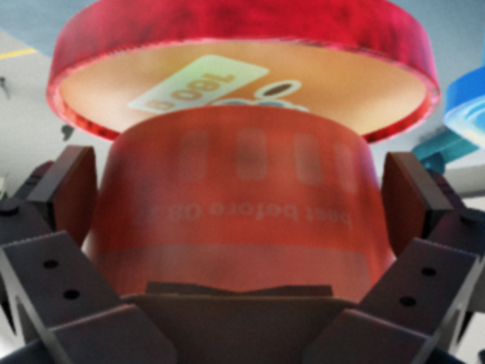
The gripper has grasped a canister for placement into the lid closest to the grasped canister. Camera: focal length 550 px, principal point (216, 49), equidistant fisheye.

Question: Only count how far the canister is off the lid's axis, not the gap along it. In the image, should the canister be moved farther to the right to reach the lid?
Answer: Yes
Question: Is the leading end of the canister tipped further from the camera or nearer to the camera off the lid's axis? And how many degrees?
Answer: Further, 11°
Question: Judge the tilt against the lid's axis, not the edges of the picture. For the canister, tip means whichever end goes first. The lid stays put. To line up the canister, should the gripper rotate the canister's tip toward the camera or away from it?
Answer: Rotate the tip 11° toward the camera.
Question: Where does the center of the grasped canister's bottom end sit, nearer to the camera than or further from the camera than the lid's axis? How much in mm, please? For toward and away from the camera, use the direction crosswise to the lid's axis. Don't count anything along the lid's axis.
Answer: Further, 16 mm
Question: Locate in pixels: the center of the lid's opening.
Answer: (242, 119)
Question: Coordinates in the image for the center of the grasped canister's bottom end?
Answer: (240, 165)
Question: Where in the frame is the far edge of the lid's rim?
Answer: (242, 159)
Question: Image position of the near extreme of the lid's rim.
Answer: (244, 42)
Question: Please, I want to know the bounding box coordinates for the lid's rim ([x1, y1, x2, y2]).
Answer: [55, 42, 427, 159]
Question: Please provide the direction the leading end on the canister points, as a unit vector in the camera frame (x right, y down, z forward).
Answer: [0.03, -0.82, 0.57]
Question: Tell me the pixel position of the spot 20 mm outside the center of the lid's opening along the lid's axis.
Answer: (242, 186)
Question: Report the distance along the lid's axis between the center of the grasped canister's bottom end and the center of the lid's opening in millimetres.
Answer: 11 mm
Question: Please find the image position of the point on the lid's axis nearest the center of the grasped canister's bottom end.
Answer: (242, 154)
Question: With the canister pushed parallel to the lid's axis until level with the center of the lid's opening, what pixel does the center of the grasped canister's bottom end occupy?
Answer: (240, 133)
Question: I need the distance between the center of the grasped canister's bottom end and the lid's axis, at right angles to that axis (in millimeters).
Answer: 16 mm
